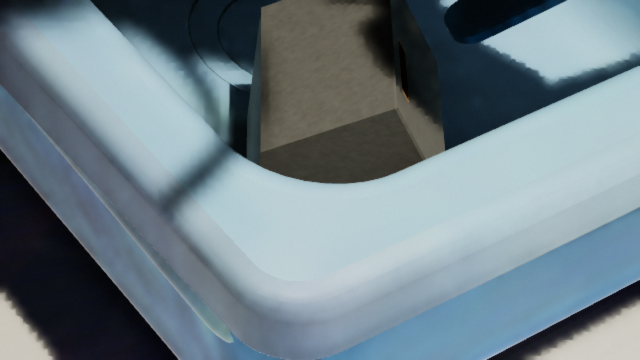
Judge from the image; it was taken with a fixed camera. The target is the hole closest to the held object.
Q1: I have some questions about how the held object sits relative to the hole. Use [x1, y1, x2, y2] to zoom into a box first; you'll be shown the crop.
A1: [340, 0, 510, 170]
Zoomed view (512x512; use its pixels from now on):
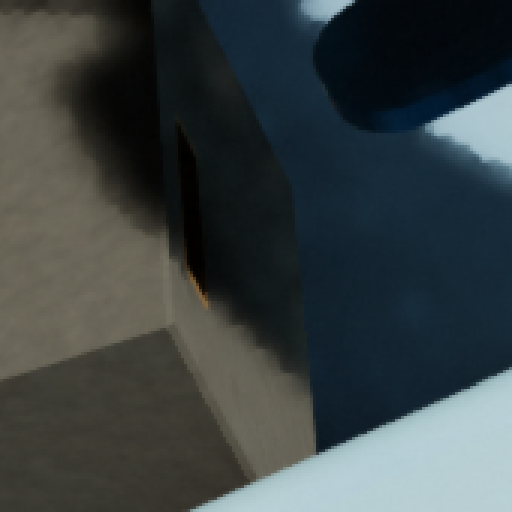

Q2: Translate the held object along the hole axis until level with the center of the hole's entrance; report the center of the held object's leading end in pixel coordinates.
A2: (170, 143)

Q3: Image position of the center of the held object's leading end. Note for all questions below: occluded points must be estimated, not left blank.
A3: (325, 91)

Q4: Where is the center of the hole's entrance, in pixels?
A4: (191, 210)

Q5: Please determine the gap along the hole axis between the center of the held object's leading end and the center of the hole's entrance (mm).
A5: 13

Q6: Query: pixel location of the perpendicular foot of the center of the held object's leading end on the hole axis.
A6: (346, 158)

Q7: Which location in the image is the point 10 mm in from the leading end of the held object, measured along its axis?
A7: (442, 36)

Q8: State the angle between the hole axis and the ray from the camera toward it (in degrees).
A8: 78.1

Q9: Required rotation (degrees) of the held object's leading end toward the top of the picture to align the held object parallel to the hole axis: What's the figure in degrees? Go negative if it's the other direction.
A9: 7.0

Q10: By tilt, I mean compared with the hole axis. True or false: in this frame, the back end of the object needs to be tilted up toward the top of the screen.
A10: False

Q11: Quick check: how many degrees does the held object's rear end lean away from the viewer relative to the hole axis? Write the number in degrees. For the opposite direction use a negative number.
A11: 12.9

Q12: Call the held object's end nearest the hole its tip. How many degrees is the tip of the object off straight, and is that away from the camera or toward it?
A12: 12.9°, toward the camera

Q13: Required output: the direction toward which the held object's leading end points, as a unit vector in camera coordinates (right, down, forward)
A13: [-0.90, 0.43, 0.04]

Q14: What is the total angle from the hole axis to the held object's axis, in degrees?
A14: 14.6
